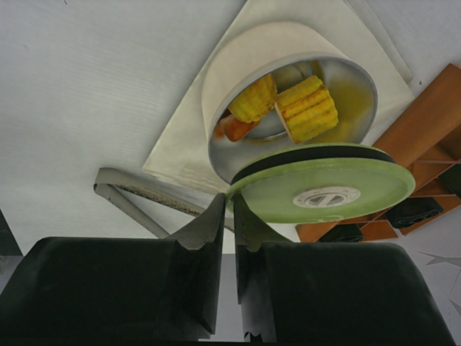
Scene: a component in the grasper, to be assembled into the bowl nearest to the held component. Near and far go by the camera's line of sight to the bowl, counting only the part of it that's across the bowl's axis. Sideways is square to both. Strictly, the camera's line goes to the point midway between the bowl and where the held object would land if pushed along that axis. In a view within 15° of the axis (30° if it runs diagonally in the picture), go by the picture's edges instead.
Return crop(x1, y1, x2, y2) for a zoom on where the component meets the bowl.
crop(160, 0, 440, 280)
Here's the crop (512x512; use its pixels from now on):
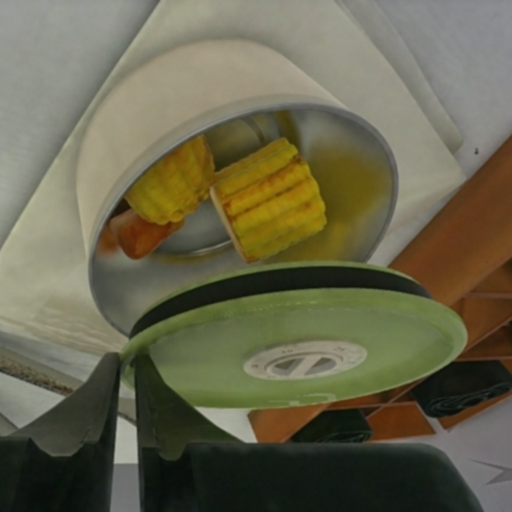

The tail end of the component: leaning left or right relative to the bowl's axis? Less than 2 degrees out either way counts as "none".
Left

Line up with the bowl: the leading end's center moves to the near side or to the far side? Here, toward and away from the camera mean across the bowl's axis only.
Near side

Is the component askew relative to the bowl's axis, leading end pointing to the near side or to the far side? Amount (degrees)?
6 degrees to the near side

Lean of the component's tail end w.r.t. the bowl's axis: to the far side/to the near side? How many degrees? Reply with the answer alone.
6 degrees to the far side

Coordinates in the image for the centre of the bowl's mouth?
(238, 262)

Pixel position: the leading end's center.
(265, 336)

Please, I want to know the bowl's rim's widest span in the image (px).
323

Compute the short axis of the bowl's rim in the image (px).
204

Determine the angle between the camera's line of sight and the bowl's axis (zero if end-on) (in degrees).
50

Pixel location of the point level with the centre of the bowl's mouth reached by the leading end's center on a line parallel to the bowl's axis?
(246, 298)
